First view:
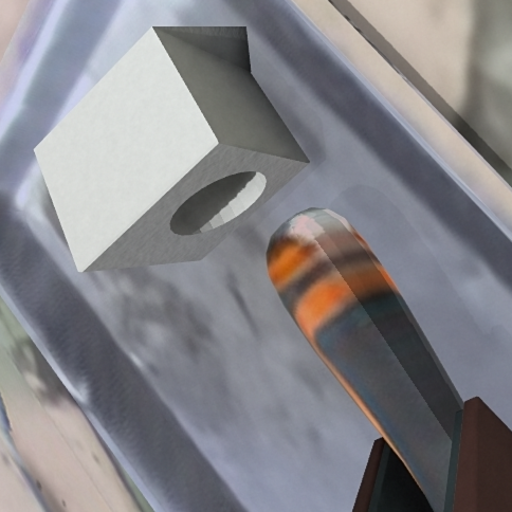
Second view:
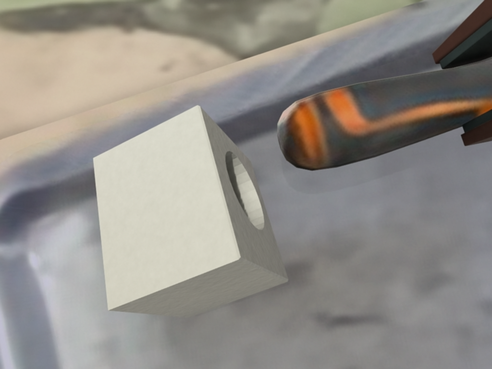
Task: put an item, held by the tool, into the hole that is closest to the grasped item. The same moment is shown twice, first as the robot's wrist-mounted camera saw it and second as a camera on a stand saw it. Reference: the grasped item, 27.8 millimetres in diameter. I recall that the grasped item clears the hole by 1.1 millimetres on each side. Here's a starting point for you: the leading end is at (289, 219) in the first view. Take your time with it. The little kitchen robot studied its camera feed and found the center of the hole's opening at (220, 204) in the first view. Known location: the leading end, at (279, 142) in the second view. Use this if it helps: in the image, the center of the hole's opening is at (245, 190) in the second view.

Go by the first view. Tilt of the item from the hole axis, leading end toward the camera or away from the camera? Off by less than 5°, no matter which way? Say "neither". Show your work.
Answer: If it were straight, the item would be seen about 71° from end-on
It's seen about 86° from end-on
Its tail end leans 86 - 71 = 15° away from the camera, so its leading end points toward the camera
Answer: Toward
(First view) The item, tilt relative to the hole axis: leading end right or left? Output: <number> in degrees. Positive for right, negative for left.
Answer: -4
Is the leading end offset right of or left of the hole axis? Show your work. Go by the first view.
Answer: Leading end at (289, 219), hole at (220, 204)
Gap along the axis ≈ 16.4 mm
Pushed straight in, it lands at (261, 174)
Its miss has a component of 50.6 px right
Scale that way ≈ 3.52 px/mm
Offset = 50.6 / 3.52 = 14.4 mm
Answer: Right
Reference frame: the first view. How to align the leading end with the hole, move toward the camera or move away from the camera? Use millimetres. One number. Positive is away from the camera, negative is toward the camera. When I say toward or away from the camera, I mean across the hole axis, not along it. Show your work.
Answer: The first view: leading end at (289, 219), hole at (220, 204)
The second view: leading end at (279, 142), hole at (245, 190)
Let g be the gap along the axis, d the offset away from the first view's camera, and s the offset to the right in the first view
s ≈ 14.4 mm
In the first view it looks 13.3 mm out along the axis: 0.91 g + 0.41 d - 0.02 s = 13.3
In the second view it looks -11.1 mm across the axis (down is positive): 0.82 d - 0.57 s = -11.1
Solving: g = 16.5 mm, d = -3.5 mm
Answer: 3.5
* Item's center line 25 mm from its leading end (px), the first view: (340, 294)
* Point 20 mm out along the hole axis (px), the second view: (298, 167)
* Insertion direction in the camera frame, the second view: [-0.89, 0.39, 0.23]
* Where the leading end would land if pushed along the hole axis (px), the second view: (239, 160)
